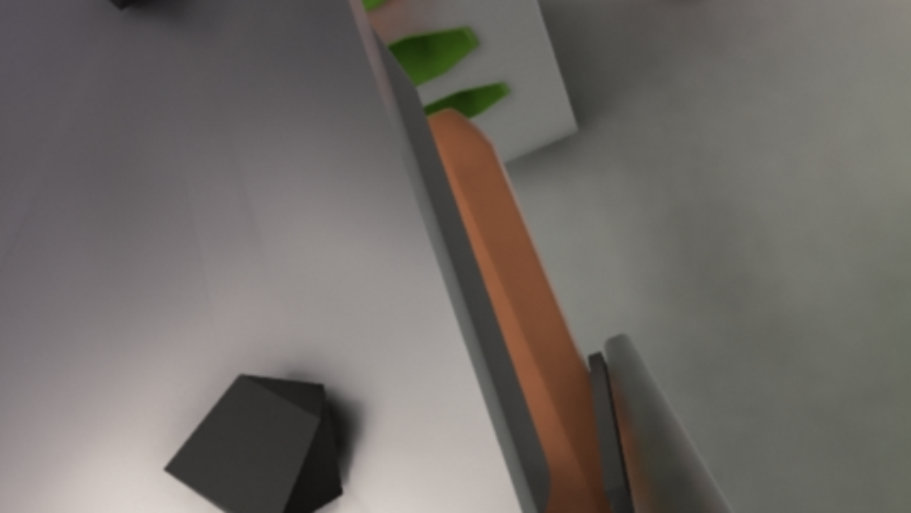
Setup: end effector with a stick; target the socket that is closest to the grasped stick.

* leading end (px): (412, 123)
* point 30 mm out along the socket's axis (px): (484, 294)
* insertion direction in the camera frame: [-0.37, -0.93, 0.02]
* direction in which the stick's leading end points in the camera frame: [-0.39, -0.89, -0.23]
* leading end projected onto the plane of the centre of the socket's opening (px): (394, 79)
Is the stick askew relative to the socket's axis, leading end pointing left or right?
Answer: left
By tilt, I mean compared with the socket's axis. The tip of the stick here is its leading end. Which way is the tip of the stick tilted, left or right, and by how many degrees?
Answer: Left, 2 degrees
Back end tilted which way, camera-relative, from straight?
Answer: Away from the camera.
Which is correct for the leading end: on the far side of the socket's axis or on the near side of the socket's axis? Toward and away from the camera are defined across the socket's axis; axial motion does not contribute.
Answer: far side
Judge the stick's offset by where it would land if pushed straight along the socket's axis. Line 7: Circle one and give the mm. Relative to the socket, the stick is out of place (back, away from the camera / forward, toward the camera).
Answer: Back, away from the camera, 3.6 mm
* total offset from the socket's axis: 3.6 mm
